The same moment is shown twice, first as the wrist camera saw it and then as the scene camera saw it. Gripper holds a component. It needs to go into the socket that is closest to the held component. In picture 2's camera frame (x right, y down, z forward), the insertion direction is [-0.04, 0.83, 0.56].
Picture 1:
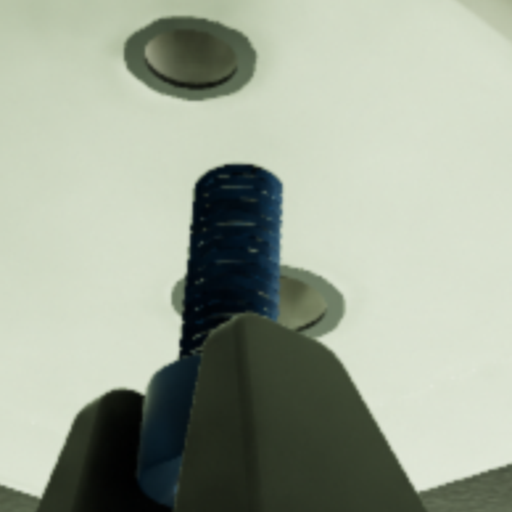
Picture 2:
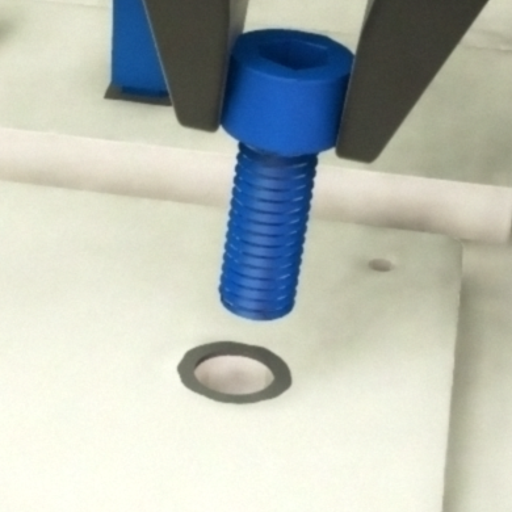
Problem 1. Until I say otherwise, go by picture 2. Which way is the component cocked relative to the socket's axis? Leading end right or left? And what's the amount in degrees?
left, 3°
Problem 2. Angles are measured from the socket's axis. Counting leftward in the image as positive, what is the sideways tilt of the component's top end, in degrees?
-3°
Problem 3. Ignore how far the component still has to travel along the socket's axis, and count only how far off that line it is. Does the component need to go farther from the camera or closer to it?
Farther from the camera, by 5.7 mm.
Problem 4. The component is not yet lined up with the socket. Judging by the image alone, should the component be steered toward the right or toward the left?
Toward the left
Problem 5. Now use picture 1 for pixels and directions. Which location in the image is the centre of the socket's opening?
(190, 60)
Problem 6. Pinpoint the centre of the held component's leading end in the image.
(238, 187)
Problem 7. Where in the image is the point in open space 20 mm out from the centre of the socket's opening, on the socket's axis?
(166, 239)
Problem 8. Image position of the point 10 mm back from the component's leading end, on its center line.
(232, 281)
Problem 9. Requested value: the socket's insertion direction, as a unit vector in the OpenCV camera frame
[0.03, -0.78, 0.63]
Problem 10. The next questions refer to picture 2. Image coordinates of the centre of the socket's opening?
(234, 371)
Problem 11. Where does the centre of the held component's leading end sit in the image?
(256, 300)
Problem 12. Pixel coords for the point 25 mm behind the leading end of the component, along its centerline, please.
(288, 81)
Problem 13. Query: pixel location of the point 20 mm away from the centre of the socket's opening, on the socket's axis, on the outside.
(246, 214)
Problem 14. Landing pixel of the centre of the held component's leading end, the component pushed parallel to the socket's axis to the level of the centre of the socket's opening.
(247, 401)
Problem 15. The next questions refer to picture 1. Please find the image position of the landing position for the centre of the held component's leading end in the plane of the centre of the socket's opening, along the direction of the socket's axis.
(249, 76)
